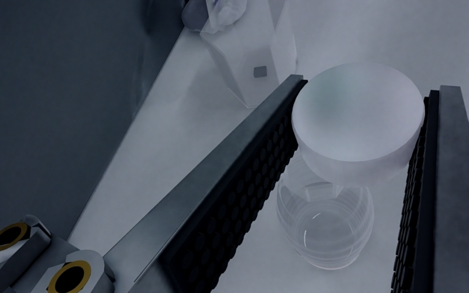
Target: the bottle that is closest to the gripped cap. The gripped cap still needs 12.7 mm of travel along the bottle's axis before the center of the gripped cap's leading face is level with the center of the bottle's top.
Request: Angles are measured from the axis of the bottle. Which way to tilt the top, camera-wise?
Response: Toward the camera.
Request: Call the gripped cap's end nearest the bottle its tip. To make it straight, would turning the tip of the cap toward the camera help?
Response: No
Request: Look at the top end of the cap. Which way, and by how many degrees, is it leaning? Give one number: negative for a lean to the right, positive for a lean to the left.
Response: +4°
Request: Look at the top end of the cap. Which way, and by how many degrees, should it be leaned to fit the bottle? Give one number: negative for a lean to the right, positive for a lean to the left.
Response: -4°
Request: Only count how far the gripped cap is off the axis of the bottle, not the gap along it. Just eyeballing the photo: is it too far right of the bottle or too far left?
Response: It's too far right.
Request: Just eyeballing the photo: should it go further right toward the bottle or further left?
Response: It should go further left.
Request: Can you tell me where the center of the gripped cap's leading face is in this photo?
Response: [353, 141]
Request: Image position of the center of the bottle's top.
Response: [312, 156]
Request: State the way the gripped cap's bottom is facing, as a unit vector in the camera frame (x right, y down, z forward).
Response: [0.35, 0.47, 0.81]
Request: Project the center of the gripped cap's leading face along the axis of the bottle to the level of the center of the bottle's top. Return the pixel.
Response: [350, 156]
